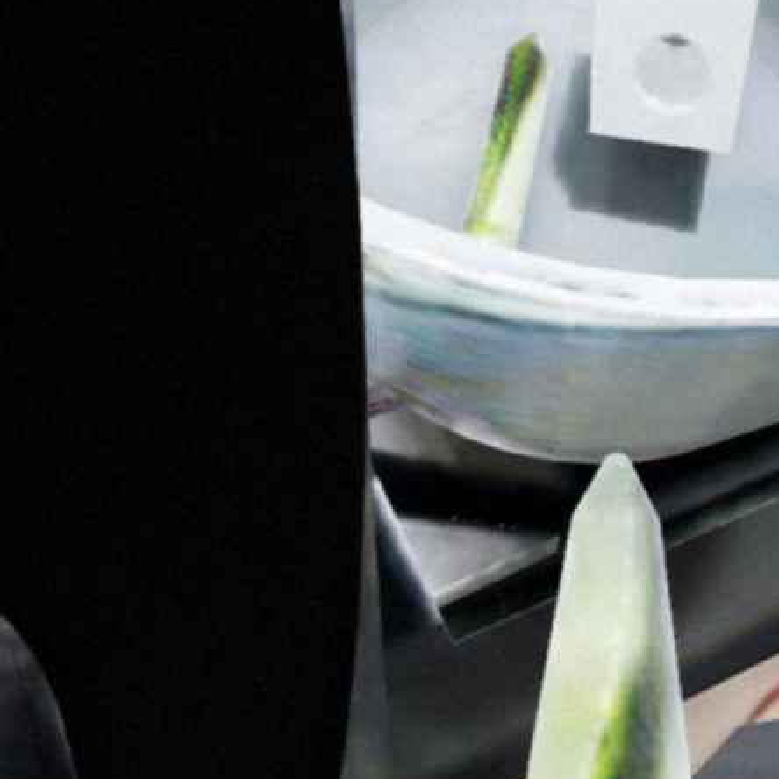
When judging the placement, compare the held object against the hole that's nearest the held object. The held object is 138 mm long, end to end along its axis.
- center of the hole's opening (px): (671, 76)
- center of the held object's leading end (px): (617, 461)
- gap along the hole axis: 120 mm
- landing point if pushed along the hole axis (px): (662, 89)

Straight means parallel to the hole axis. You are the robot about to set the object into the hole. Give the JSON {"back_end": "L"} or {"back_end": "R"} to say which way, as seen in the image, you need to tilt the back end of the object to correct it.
{"back_end": "L"}

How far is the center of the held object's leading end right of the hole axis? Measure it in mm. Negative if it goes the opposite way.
-2

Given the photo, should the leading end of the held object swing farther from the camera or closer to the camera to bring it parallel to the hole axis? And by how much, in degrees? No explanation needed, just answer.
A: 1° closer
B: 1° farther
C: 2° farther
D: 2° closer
D

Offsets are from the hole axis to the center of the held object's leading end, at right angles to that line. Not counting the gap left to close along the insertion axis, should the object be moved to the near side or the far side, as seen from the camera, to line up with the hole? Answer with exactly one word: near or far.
near

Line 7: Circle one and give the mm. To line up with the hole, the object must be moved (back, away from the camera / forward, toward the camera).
Forward, toward the camera, 3 mm
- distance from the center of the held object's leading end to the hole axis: 4 mm
